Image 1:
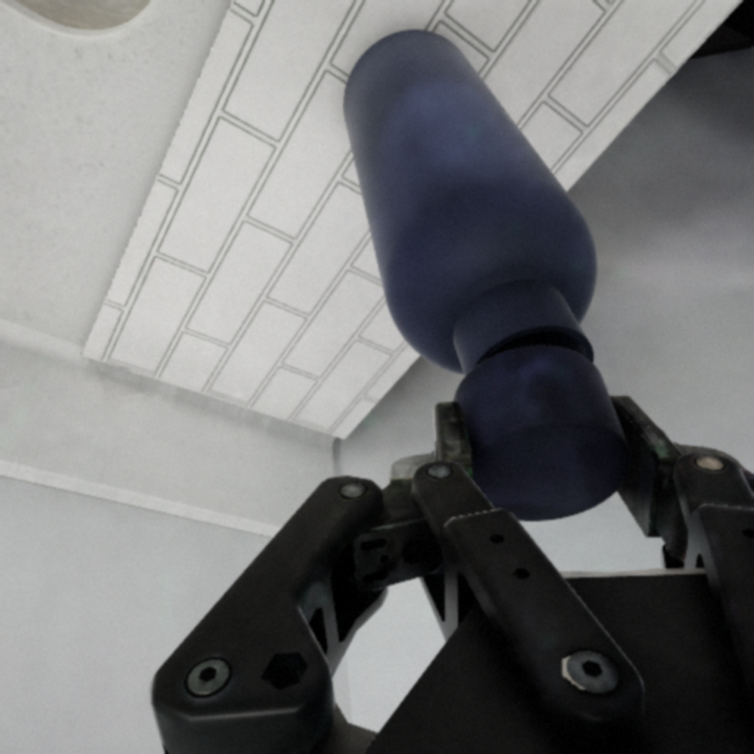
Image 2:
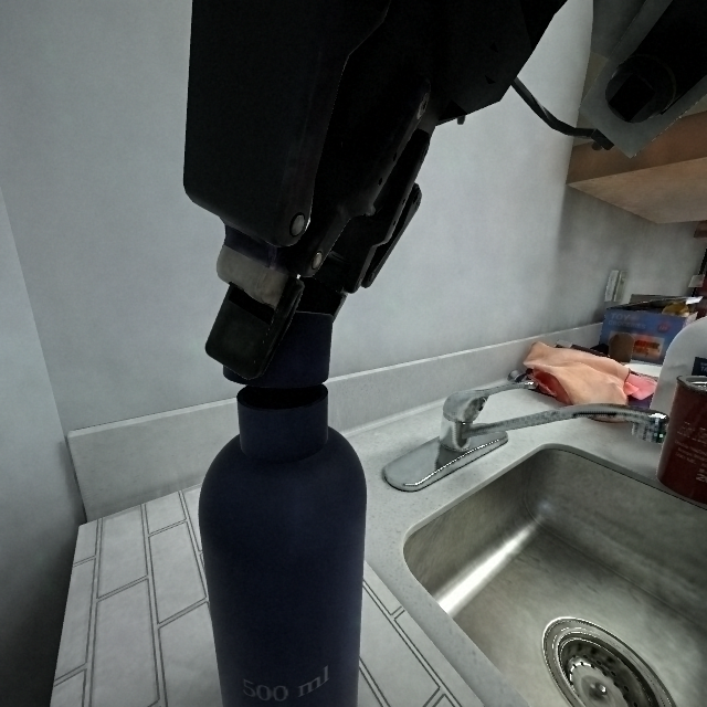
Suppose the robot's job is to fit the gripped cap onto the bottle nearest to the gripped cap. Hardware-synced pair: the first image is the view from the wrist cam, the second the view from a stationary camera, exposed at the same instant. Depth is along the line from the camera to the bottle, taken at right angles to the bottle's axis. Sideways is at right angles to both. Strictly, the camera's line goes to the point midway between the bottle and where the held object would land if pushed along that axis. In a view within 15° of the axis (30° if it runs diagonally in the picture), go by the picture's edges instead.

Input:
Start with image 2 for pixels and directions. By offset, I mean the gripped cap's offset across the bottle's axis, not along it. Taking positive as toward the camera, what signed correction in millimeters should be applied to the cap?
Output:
+4 mm
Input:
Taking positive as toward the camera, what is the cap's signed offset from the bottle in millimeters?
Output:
-4 mm
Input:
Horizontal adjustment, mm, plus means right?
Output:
2 mm
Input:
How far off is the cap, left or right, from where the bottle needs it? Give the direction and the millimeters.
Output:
2 mm left
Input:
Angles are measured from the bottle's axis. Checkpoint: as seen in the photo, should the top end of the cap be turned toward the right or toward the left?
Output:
left
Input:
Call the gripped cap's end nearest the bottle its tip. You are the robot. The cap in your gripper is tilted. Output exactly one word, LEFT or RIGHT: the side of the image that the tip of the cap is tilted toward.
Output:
LEFT
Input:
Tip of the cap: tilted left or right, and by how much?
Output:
Left by 5°
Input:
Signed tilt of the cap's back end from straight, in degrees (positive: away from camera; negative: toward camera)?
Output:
+6°
